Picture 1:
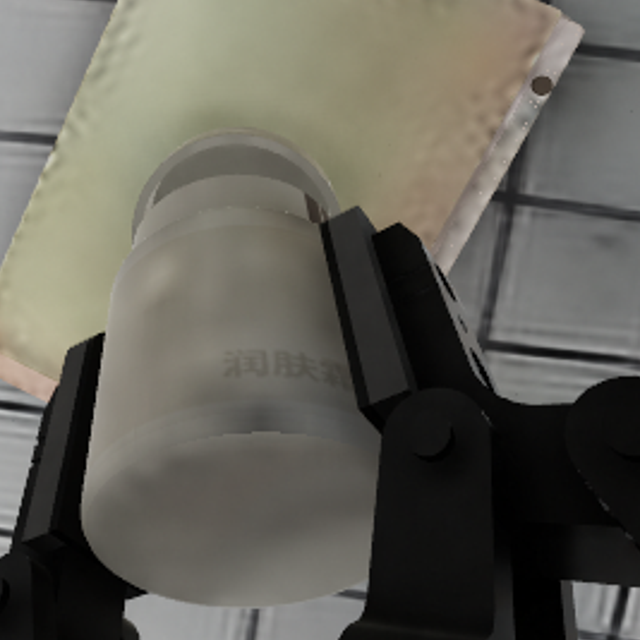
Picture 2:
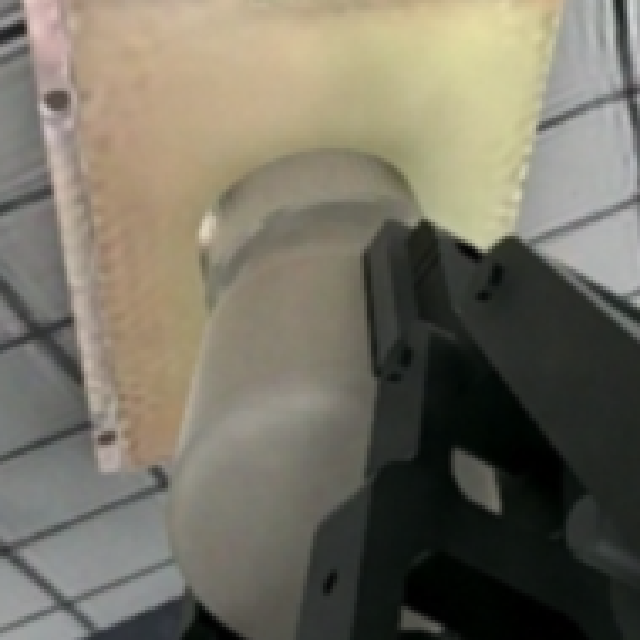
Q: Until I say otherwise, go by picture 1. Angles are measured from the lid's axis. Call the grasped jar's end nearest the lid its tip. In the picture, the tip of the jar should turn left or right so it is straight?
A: right
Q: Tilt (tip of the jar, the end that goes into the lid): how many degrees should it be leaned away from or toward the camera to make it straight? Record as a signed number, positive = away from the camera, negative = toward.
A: 24°
